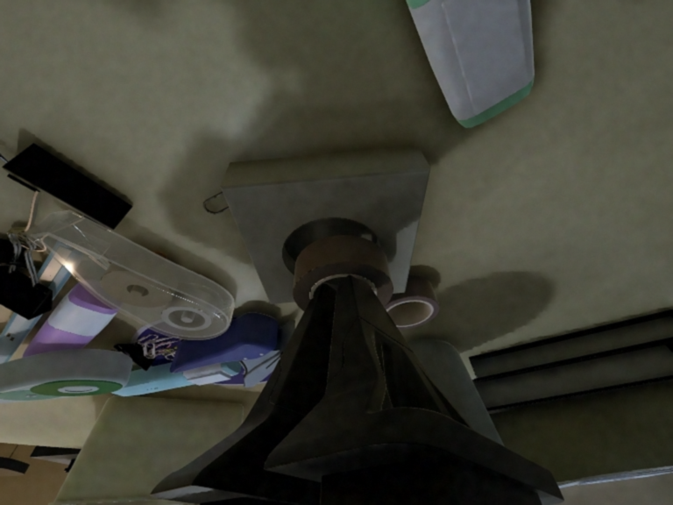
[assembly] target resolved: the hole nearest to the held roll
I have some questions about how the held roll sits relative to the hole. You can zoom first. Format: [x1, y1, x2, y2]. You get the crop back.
[230, 170, 420, 360]
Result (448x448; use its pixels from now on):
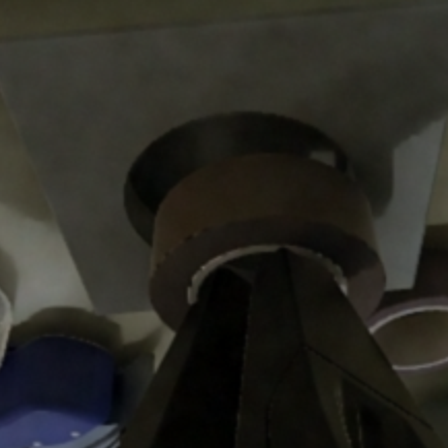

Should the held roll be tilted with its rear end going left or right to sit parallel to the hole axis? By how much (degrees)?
Right, 1.3 degrees

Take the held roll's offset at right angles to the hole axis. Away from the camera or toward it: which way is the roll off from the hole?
away

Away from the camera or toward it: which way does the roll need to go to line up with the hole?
toward
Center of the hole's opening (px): (240, 202)
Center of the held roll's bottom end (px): (263, 231)
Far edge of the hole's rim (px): (247, 271)
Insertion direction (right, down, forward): [-0.06, -0.72, 0.69]
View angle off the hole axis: 47.1 degrees
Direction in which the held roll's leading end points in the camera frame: [-0.04, -0.72, 0.69]
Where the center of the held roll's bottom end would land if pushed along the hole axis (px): (263, 225)
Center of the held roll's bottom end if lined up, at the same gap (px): (241, 207)
